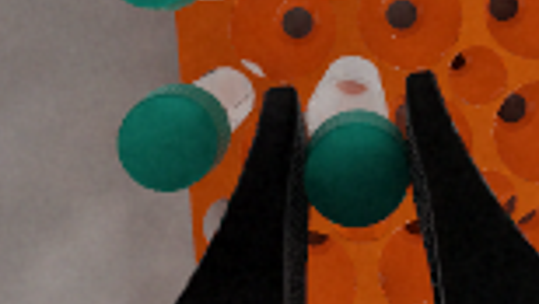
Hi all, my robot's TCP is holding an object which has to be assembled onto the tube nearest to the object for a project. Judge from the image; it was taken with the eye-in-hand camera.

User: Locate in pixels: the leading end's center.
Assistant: x=357, y=162
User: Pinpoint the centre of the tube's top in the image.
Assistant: x=347, y=115
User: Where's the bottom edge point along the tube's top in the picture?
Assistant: x=347, y=156
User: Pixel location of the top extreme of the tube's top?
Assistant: x=347, y=74
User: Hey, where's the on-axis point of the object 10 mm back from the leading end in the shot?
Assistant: x=356, y=174
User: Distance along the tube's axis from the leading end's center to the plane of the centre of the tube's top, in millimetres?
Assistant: Can't tell exactly from nearly end-on: about 0 to 10 mm. A side view would help.
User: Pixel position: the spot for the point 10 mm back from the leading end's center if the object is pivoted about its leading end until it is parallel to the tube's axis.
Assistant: x=357, y=173
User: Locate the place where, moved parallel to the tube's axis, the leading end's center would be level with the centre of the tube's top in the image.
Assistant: x=357, y=159
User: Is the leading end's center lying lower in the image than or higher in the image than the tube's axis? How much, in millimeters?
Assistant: 9.0 mm lower
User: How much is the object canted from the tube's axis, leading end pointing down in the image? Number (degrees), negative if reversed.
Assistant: -1
